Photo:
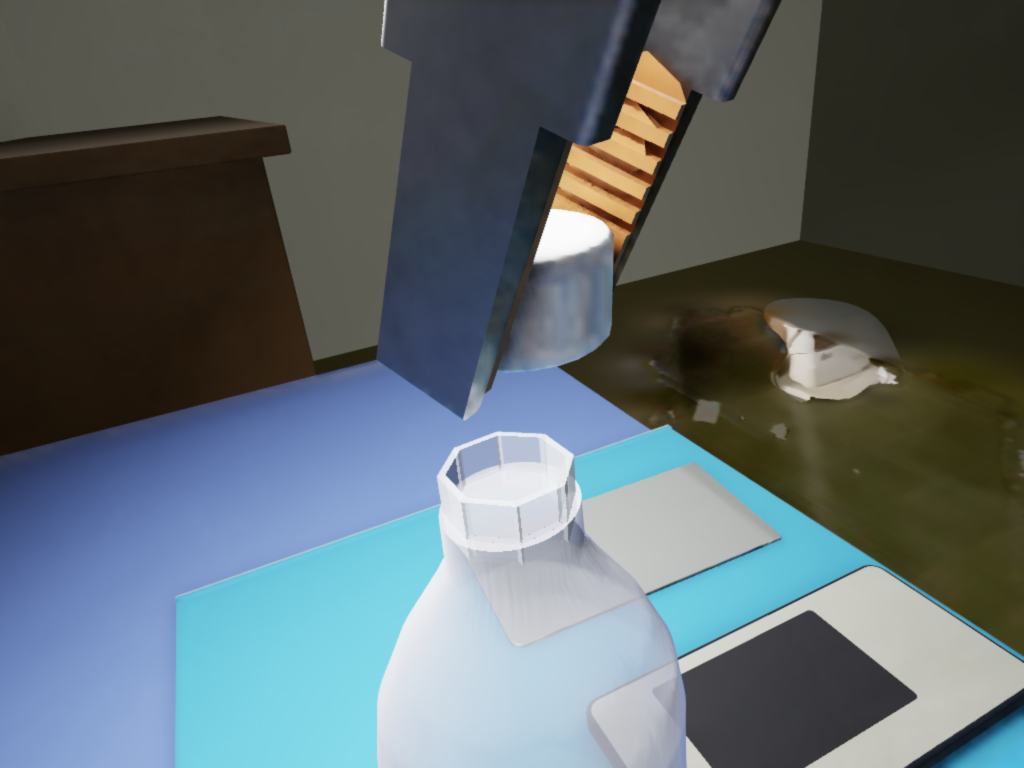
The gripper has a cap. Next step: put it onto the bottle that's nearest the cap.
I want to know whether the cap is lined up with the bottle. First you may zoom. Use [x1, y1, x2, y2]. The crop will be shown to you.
[390, 200, 800, 610]
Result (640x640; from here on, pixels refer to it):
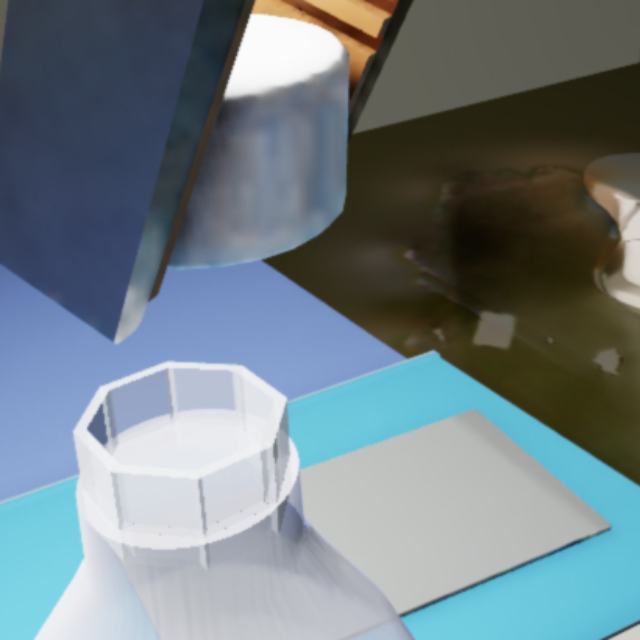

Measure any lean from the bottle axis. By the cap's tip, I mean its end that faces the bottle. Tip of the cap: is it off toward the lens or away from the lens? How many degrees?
Away from the lens, 2°

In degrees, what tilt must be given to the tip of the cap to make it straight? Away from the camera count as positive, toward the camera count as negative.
-2°

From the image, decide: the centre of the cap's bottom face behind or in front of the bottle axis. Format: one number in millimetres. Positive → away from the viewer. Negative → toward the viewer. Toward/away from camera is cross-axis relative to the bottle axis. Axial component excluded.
-3.6

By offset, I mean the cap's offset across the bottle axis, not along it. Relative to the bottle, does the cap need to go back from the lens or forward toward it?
Back from the lens, 3.6 mm.

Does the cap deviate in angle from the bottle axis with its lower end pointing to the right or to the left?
left

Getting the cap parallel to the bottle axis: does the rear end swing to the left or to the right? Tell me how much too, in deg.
left, 3°
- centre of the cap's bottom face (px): (194, 206)
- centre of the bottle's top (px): (180, 413)
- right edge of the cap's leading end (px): (343, 196)
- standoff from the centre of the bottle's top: 26.3 mm
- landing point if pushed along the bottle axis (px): (216, 427)
